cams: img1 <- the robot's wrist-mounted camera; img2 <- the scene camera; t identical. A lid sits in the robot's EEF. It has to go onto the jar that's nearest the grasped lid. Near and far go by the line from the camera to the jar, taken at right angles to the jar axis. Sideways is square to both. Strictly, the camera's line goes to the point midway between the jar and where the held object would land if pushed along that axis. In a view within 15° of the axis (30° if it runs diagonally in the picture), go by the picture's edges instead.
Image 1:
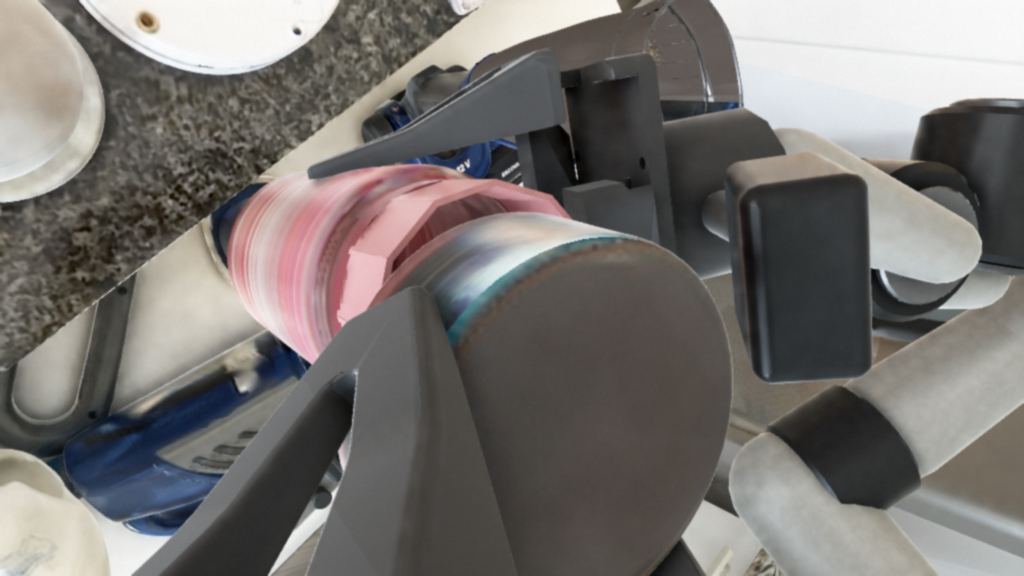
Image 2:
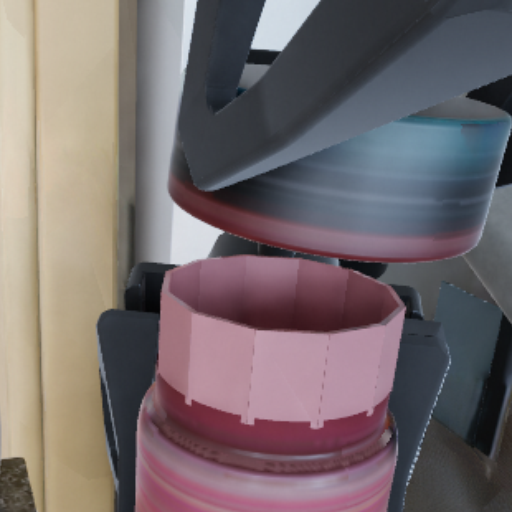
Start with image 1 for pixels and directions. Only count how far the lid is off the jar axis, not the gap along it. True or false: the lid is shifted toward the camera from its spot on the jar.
True
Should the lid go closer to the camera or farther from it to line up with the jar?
Farther
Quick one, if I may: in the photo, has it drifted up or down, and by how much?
Down, 13 mm
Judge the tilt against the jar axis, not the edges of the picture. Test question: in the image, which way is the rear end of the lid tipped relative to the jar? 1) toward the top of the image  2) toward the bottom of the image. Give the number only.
2
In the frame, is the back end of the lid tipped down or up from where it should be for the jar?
down
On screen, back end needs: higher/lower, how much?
Higher, 5.3°
